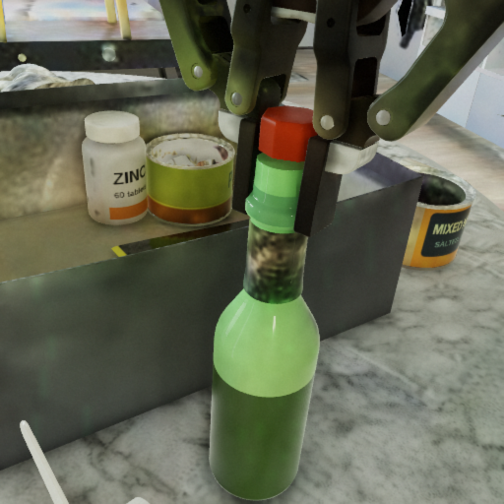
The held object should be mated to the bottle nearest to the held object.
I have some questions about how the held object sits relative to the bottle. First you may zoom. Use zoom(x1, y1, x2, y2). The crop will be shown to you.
zoom(220, 90, 330, 200)
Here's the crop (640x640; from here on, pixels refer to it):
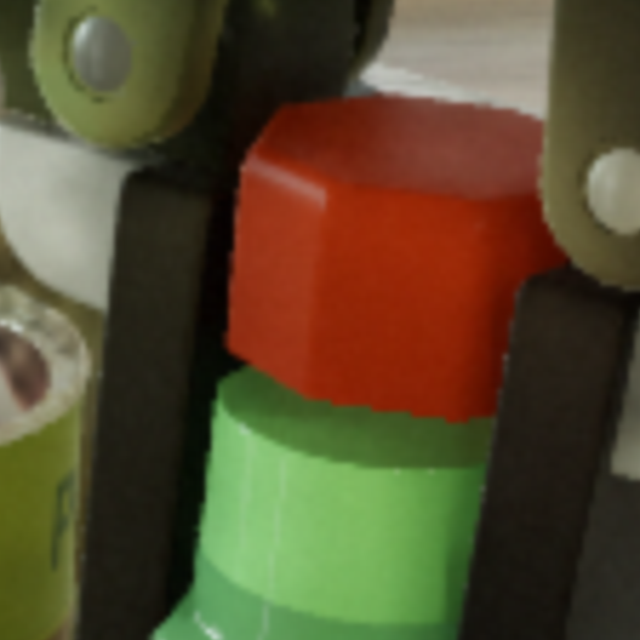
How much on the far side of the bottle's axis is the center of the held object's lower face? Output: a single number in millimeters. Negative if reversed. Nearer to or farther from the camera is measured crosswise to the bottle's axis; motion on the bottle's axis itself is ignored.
1.1
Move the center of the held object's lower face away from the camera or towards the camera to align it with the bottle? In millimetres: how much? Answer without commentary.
towards, 1.1 mm
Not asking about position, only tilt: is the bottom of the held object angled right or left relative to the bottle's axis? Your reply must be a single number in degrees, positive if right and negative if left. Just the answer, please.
0
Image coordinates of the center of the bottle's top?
[384, 400]
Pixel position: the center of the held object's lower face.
[411, 349]
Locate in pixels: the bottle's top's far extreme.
[391, 338]
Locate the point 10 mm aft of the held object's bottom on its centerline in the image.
[428, 198]
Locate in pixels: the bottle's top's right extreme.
[554, 417]
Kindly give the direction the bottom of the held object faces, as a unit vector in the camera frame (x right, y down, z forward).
[-0.07, 0.85, 0.51]
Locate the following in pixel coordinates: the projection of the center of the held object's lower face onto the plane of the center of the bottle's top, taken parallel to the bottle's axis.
[406, 396]
